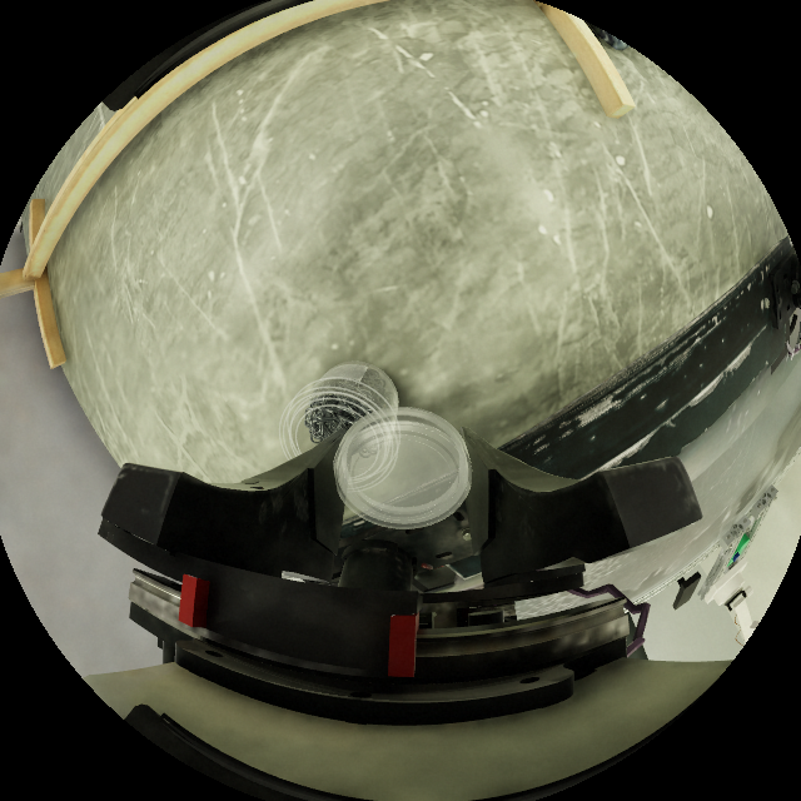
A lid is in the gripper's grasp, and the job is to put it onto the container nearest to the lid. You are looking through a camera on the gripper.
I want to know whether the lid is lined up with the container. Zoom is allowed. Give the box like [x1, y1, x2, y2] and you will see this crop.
[210, 220, 630, 640]
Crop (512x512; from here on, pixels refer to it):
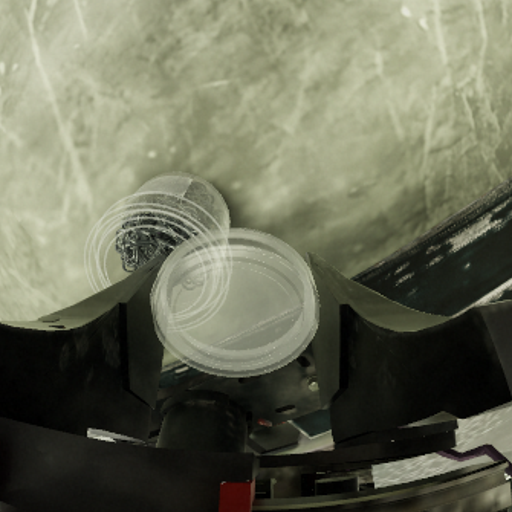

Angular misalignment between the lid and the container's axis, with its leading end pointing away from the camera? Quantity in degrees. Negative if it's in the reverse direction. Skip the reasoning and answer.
0

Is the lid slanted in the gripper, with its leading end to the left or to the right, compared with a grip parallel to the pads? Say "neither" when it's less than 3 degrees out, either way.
neither

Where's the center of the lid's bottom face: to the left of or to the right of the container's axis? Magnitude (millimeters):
right, 32 mm

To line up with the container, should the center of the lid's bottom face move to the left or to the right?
left
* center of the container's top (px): [153, 275]
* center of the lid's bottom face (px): [235, 300]
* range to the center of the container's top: 13.9 cm
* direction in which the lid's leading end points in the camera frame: [0.05, -0.39, 0.92]
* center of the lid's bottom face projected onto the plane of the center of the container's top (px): [236, 289]
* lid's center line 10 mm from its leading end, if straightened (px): [233, 317]
